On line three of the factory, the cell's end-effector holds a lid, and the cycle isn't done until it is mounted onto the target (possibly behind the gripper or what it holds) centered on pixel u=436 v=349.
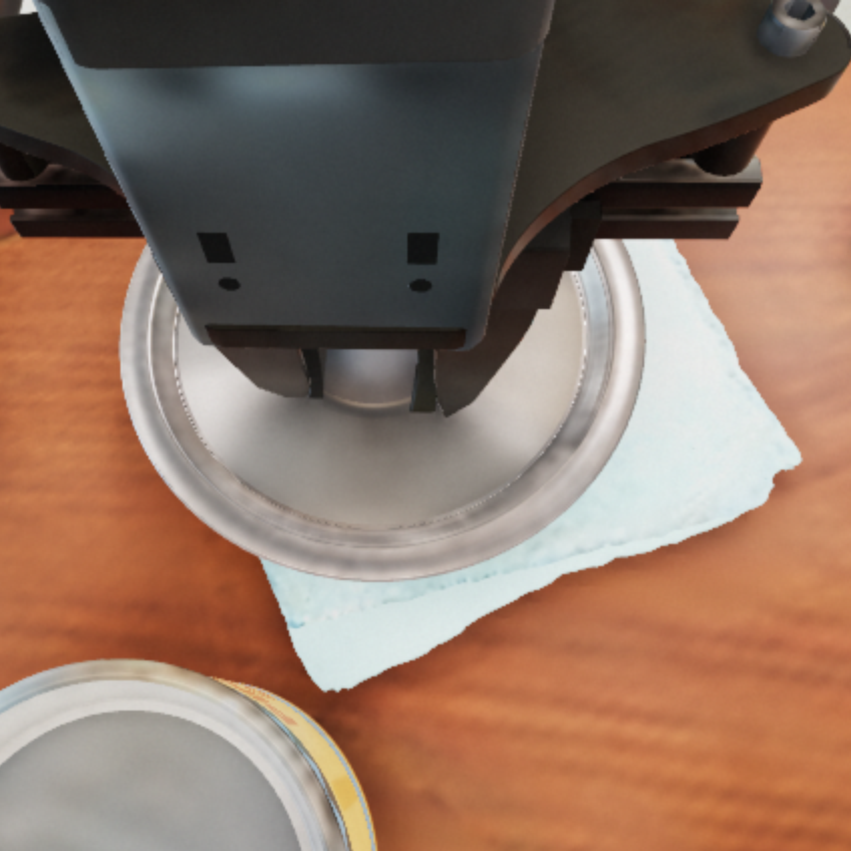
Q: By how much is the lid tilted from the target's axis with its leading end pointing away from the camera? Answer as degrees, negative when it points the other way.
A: +1
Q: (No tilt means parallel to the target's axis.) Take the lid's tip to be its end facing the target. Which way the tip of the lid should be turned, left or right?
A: It should be turned to the right.
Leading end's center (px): (375, 329)
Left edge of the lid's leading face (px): (162, 348)
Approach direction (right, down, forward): [0.14, 0.29, 0.95]
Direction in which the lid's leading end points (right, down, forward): [0.09, 0.28, 0.96]
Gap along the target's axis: 12.8 mm
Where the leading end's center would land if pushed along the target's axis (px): (380, 358)
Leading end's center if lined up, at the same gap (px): (435, 320)
